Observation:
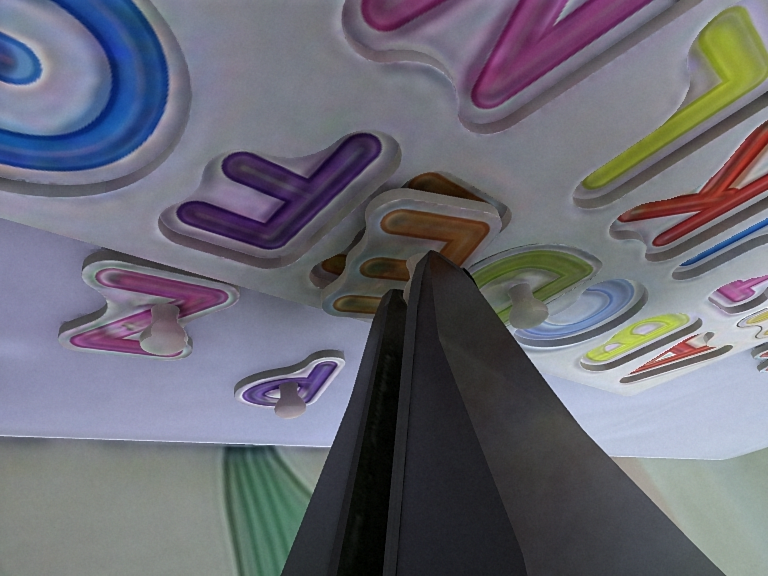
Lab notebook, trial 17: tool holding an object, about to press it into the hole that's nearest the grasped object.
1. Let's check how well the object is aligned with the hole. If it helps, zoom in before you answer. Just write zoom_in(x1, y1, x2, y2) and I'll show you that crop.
zoom_in(190, 90, 560, 460)
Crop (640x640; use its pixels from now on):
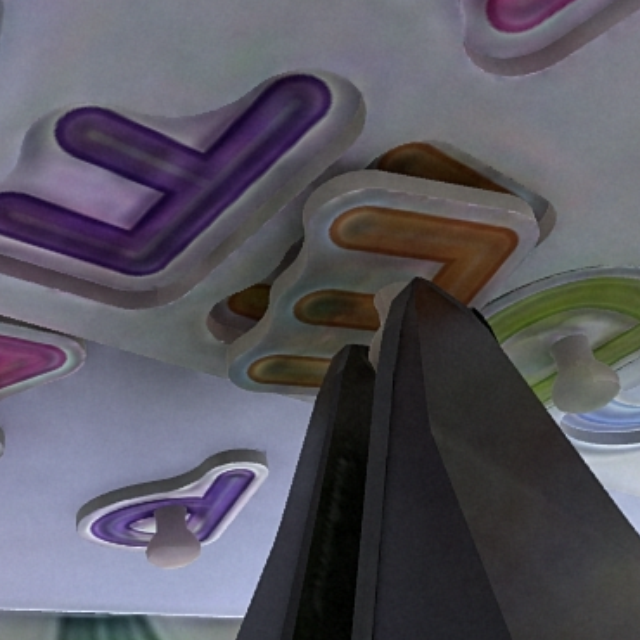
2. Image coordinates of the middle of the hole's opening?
(377,276)
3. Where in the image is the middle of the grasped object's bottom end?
(368,293)
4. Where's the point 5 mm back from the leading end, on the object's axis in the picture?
(375,324)
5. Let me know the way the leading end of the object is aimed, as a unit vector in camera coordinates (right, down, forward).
[-0.17, -0.83, 0.53]
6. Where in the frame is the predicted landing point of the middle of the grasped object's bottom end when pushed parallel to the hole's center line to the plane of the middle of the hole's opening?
(365,280)
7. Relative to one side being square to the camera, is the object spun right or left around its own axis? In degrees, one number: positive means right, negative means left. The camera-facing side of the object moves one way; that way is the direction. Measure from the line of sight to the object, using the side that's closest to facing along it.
32
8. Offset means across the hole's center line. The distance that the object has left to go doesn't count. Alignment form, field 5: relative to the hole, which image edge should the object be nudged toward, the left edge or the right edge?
Right edge
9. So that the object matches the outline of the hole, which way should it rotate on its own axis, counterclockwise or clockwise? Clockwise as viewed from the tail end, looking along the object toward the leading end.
clockwise
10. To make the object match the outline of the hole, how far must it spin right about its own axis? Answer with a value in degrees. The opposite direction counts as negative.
18
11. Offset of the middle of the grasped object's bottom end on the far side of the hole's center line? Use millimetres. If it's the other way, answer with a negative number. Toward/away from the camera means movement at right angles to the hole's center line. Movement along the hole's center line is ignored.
0.3
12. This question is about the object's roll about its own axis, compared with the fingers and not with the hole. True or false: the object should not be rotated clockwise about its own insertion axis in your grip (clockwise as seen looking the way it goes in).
False
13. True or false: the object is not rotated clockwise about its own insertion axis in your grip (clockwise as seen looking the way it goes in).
True
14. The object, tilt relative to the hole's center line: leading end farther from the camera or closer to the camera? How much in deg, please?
0°
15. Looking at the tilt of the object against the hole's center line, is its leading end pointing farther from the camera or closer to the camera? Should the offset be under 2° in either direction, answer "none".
none
